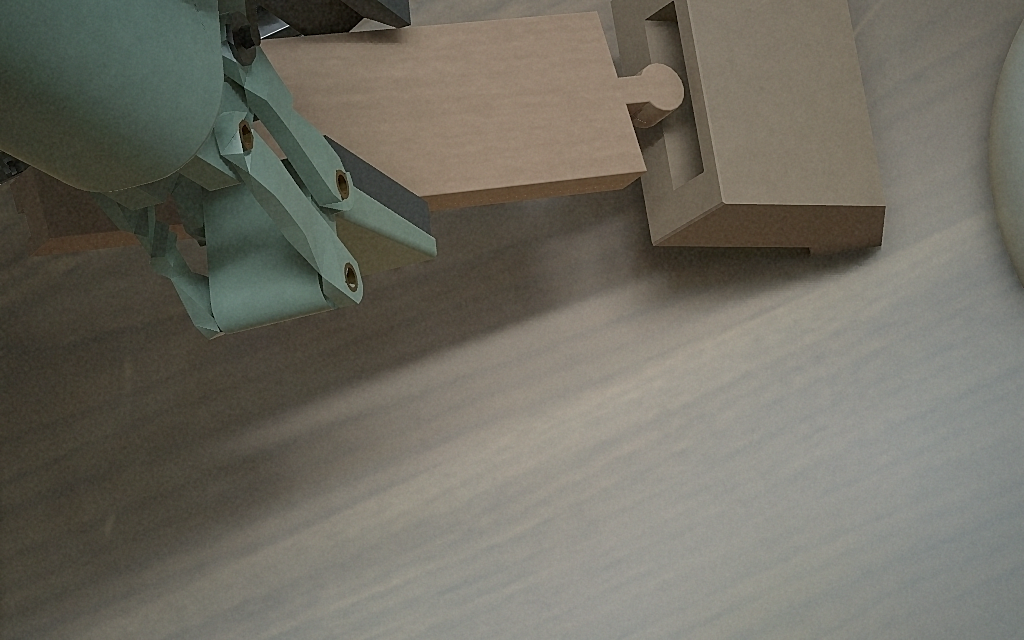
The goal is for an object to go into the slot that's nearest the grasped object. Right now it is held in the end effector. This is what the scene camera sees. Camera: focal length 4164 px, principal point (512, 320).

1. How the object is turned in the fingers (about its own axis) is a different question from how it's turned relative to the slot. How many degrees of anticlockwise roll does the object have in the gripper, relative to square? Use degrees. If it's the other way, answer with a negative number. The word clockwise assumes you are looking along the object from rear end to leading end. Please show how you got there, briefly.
Across its leading end, its midline runs from (665, 77) to (675, 109)
Square in the fingers, that would run from (666, 77) to (675, 109)
So it's rolled about 2° anticlockwise
Final answer: +2
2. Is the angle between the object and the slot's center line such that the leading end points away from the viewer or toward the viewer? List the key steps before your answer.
If it were straight, the object would be seen about 56° from end-on
It's seen about 53° from end-on
Its rear end leans 56 - 53 = 3° toward the viewer, so its leading end points away from the viewer
Final answer: away
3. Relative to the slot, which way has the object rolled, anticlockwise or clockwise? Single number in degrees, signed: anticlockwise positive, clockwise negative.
+3
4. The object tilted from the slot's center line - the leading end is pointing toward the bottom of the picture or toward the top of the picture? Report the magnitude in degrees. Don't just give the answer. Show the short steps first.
Leading end at (670, 93)
50 mm back along its center line: (487, 111)
If it were straight, that would be at (480, 87)
The difference has a component of 23.8 px toward the bottom of the picture
At about 4.58 px/mm, that's 23.8 / 4.58 = 5.2 mm
Its rear end leans asin(5.2 / 50) = 6° that way, so its leading end points toward the top of the picture
Final answer: 6 degrees up
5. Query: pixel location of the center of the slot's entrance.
(673, 95)
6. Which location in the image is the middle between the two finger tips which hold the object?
(376, 125)
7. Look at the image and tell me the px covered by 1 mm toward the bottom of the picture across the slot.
4.4
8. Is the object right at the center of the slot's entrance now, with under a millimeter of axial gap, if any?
yes
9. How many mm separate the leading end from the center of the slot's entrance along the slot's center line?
0.9 mm
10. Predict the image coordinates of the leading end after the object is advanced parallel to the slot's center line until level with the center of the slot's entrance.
(674, 93)
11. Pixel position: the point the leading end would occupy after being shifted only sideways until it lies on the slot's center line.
(670, 95)
